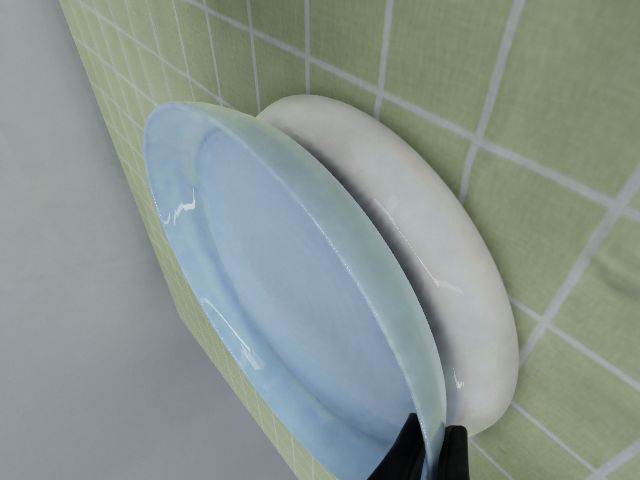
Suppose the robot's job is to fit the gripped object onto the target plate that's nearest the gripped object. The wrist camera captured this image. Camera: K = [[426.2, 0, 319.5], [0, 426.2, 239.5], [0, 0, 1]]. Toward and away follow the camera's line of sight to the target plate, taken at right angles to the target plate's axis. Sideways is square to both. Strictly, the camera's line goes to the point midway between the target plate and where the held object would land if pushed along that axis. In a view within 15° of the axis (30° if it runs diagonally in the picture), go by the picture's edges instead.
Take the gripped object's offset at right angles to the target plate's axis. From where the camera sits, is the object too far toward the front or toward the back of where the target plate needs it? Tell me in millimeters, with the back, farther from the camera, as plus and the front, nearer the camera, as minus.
-12.3 mm
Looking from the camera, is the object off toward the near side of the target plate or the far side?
Near side
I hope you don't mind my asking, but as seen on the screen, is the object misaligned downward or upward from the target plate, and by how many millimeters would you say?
Upward, 7.0 mm
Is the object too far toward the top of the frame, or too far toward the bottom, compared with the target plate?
Too far toward the top
